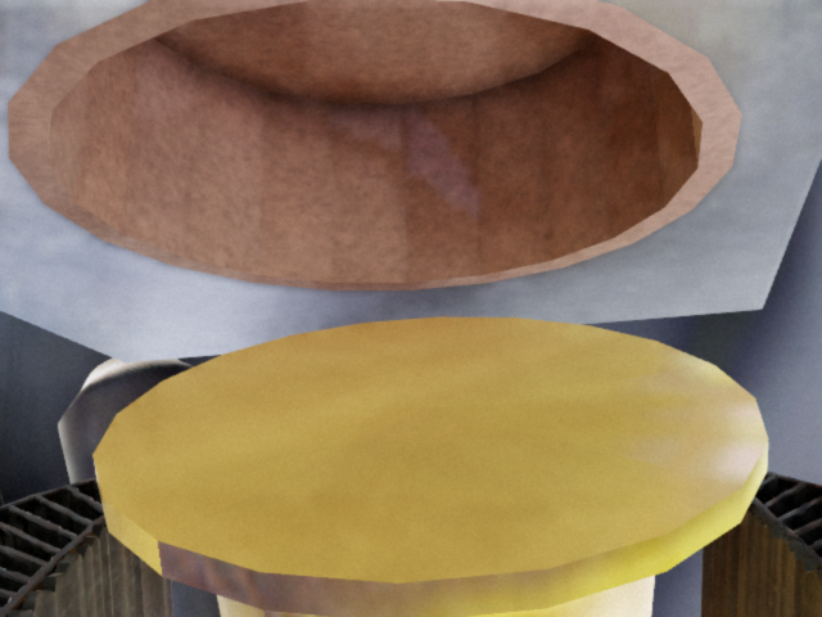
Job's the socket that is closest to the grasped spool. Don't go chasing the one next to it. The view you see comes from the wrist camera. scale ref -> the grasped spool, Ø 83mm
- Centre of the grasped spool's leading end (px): [426, 406]
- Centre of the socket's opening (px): [378, 185]
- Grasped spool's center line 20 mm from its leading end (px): [434, 543]
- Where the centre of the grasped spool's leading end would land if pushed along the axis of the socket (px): [421, 198]
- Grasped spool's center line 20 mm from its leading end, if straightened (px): [430, 564]
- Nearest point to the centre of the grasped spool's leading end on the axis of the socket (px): [381, 400]
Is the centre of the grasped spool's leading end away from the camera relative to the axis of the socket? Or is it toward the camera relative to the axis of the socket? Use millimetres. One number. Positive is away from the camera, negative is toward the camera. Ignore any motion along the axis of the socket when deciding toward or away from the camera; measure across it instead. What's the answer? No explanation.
4.5
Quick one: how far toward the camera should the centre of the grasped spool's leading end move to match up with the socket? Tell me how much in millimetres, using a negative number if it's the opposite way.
4.5
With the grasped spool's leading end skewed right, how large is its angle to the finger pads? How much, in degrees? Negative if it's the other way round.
-1.8
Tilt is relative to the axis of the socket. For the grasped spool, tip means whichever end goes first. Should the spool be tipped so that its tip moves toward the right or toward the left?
Its tip should move toward the right.
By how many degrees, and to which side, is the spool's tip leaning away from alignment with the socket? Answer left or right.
2.3 degrees, left
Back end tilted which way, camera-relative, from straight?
Away from the camera.
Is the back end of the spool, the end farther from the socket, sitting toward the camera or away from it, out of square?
Away from it
